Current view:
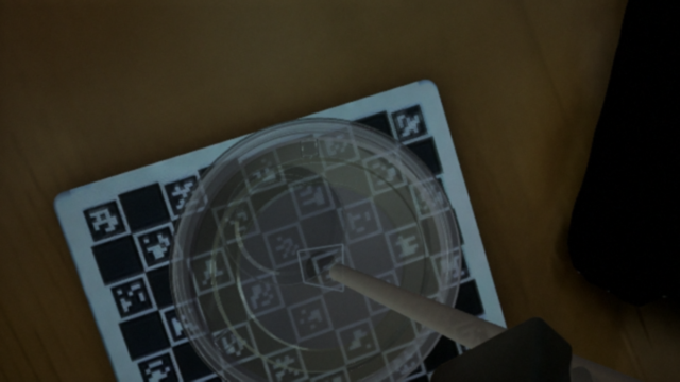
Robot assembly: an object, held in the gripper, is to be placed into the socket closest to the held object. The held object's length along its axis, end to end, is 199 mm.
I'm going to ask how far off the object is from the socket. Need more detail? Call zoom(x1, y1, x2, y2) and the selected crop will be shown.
zoom(280, 190, 400, 310)
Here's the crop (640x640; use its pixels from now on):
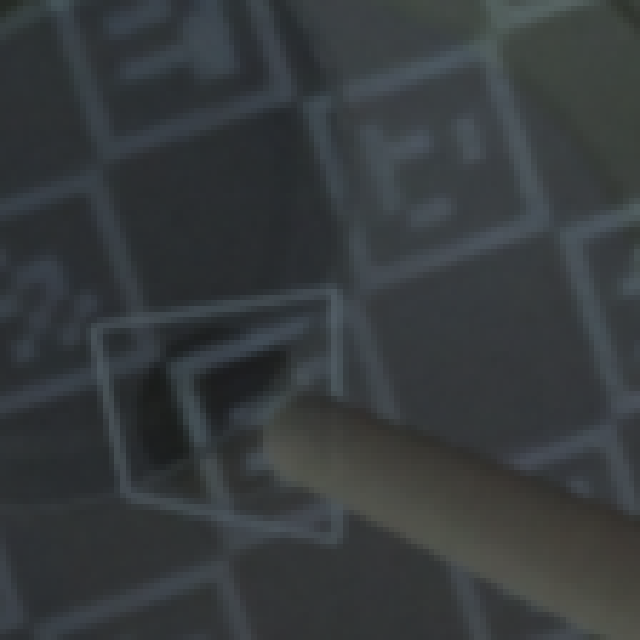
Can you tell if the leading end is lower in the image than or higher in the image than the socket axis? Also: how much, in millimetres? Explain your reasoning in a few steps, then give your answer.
Leading end at (309, 438), socket at (248, 412)
Gap along the axis ≈ 2.5 mm
Pushed straight in, it lands at (303, 431)
Its miss has a component of 20.7 px toward the bottom of the picture
Scale that way ≈ 15.5 px/mm
Offset = 20.7 / 15.5 = 1.3 mm
Answer: Lower, 1.3 mm
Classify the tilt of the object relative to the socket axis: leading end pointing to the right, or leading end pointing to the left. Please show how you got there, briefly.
Leading end at (309, 438)
50 mm back along its center line: (532, 537)
If it were straight, that would be at (465, 616)
The difference has a component of 68.0 px to the right
At about 19.67 px/mm, that's 68.0 / 19.67 = 3.5 mm
Its tail end leans asin(3.5 / 50) = 4° that way, so its leading end points to the left
Answer: Left
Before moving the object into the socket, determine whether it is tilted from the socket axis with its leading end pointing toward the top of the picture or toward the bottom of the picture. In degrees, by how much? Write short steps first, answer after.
Leading end at (309, 438)
50 mm back along its center line: (532, 537)
If it were straight, that would be at (465, 616)
The difference has a component of 74.9 px toward the top of the picture
At about 19.64 px/mm, that's 74.9 / 19.64 = 3.8 mm
Its tail end leans asin(3.8 / 50) = 4° that way, so its leading end points toward the bottom of the picture
Answer: Down, 4°
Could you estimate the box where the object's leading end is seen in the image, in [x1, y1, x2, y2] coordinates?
[262, 391, 356, 486]
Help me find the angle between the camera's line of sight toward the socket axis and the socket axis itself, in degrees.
13°
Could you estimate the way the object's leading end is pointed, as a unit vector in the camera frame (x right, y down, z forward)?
[-0.23, 0.01, 0.97]
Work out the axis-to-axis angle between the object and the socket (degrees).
6°
